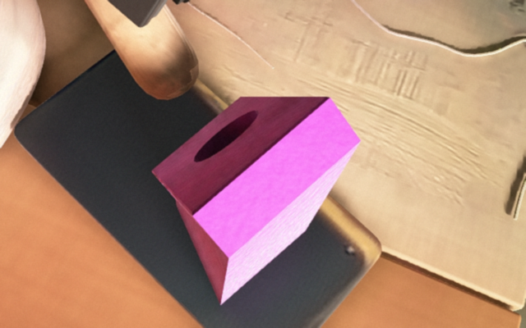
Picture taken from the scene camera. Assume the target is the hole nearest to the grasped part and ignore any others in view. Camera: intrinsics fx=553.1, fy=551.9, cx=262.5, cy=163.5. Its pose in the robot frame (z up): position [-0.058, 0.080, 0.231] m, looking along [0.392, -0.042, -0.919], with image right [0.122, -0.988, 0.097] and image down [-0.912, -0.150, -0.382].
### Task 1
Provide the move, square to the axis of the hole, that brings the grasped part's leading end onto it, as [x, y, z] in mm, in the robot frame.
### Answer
[-2.0, -2.9, 6.2]

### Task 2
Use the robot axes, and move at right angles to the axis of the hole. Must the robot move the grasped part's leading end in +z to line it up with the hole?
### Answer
yes

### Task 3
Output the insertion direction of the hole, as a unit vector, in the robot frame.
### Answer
[-0.50, -0.71, -0.49]

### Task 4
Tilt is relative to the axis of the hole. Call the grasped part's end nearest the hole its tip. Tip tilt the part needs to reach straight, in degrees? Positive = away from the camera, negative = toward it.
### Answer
-3°

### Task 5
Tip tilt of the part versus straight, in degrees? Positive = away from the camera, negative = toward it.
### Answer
+3°

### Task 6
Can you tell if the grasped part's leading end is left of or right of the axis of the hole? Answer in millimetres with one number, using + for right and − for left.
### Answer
-2.5

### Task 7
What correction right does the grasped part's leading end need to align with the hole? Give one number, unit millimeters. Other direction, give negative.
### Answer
2.5

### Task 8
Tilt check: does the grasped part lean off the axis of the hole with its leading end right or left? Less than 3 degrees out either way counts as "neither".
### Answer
left

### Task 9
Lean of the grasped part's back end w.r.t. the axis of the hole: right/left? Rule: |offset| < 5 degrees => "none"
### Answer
right

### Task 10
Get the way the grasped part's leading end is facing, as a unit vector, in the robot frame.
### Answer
[-0.55, -0.62, -0.56]

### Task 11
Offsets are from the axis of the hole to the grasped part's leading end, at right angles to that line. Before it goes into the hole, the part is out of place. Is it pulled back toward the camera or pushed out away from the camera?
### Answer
Pushed out

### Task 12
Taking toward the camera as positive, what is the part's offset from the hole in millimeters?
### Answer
-6.7 mm

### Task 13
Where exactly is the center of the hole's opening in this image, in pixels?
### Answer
(225, 135)

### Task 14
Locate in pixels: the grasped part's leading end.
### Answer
(182, 92)

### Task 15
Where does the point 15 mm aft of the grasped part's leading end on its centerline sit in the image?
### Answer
(158, 54)

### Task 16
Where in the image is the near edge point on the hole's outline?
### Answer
(231, 142)

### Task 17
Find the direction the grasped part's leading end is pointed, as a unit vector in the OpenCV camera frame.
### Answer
[0.49, 0.81, 0.33]

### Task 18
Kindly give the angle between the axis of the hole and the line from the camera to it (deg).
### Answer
78 degrees

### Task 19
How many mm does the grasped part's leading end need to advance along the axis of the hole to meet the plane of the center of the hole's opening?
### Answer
20.0 mm

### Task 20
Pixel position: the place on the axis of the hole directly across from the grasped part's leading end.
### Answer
(189, 89)

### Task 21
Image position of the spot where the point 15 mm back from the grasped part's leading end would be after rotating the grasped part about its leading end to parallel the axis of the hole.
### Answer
(154, 57)

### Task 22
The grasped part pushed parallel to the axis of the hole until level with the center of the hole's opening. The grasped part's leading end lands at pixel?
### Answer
(217, 137)
